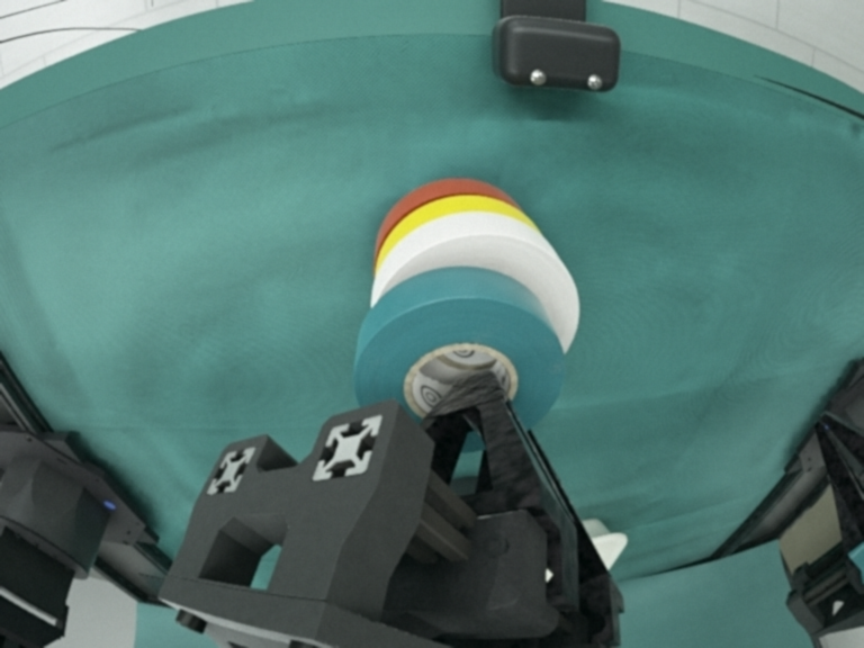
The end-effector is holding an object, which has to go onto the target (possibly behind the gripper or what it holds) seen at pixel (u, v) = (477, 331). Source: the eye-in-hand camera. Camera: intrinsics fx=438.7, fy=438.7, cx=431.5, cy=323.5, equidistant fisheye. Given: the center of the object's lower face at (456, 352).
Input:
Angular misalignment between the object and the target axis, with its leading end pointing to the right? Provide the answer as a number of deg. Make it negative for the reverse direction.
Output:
1
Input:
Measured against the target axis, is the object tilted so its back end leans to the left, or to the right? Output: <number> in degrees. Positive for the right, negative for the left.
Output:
-1
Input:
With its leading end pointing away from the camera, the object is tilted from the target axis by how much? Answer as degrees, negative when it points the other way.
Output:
1
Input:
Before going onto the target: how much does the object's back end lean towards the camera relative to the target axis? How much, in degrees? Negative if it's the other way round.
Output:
1
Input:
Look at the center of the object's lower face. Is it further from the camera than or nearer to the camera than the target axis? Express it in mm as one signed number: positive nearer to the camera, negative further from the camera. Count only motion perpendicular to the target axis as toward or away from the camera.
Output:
-4.5
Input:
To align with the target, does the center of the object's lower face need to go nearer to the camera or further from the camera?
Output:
Nearer
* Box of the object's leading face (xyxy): [357, 265, 552, 418]
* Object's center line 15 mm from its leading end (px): (460, 380)
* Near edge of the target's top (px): (458, 235)
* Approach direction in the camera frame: [-0.07, -0.59, 0.81]
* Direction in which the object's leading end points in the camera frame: [-0.04, -0.58, 0.81]
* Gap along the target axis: 3.3 mm
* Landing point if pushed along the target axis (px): (455, 346)
